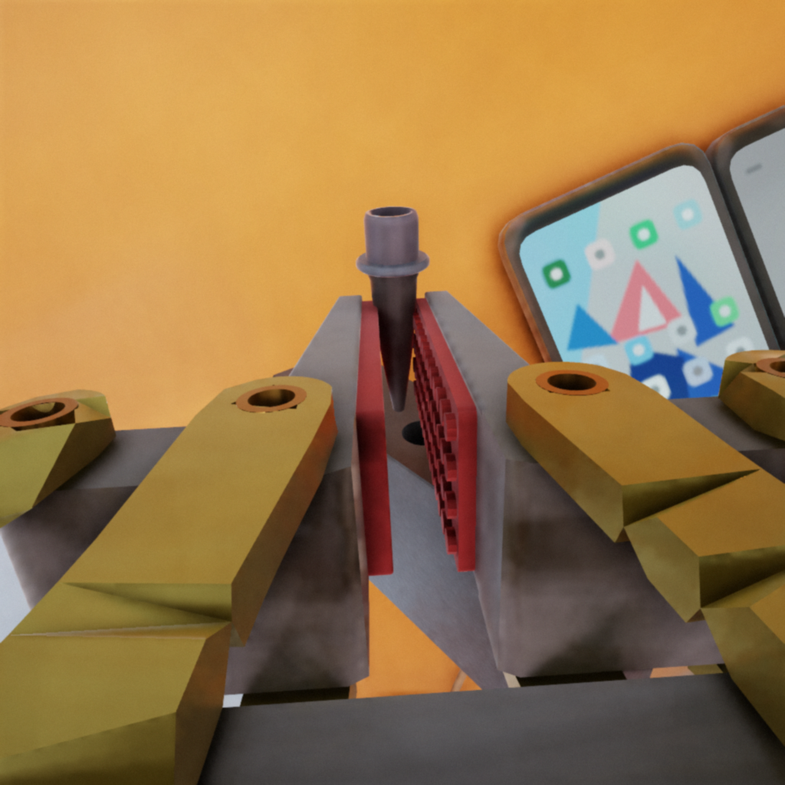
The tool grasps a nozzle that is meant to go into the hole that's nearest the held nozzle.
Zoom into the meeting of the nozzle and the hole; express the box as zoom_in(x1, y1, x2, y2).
zoom_in(310, 270, 550, 510)
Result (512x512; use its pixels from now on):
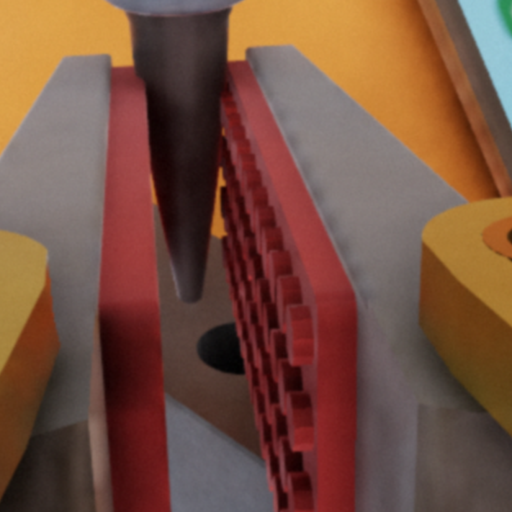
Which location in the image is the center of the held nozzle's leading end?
[190, 299]
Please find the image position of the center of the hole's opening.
[242, 347]
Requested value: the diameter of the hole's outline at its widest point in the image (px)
92 px
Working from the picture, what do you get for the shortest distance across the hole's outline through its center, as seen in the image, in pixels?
52 px
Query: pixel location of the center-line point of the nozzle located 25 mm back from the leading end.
[180, 66]
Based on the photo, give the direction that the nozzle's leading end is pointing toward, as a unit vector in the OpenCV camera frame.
[0.04, 0.86, 0.51]
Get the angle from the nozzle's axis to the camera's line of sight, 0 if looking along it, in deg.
57 degrees
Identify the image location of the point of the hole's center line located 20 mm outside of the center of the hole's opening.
[242, 181]
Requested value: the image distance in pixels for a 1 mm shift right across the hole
9.2
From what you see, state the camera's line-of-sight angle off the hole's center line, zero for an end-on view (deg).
55 degrees
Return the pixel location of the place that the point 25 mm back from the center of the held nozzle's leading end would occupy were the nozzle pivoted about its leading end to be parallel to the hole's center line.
[184, 65]
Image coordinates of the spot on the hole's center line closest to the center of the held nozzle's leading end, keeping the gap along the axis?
[242, 278]
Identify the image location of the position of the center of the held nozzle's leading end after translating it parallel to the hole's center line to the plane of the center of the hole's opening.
[192, 369]
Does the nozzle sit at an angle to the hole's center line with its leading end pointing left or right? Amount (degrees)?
Right, 1 degree
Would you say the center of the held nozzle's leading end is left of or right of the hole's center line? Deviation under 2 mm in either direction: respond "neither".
Left
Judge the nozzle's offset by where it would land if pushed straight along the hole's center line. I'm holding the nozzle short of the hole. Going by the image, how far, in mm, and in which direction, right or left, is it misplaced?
5.4 mm, left
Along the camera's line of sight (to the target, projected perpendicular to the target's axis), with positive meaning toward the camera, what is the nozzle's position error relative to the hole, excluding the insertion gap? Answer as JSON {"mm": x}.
{"mm": 4.0}
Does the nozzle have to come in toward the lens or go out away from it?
out
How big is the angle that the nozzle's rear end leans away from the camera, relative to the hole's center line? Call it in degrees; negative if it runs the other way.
0
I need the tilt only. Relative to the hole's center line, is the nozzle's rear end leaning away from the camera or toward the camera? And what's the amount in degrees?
0 degrees
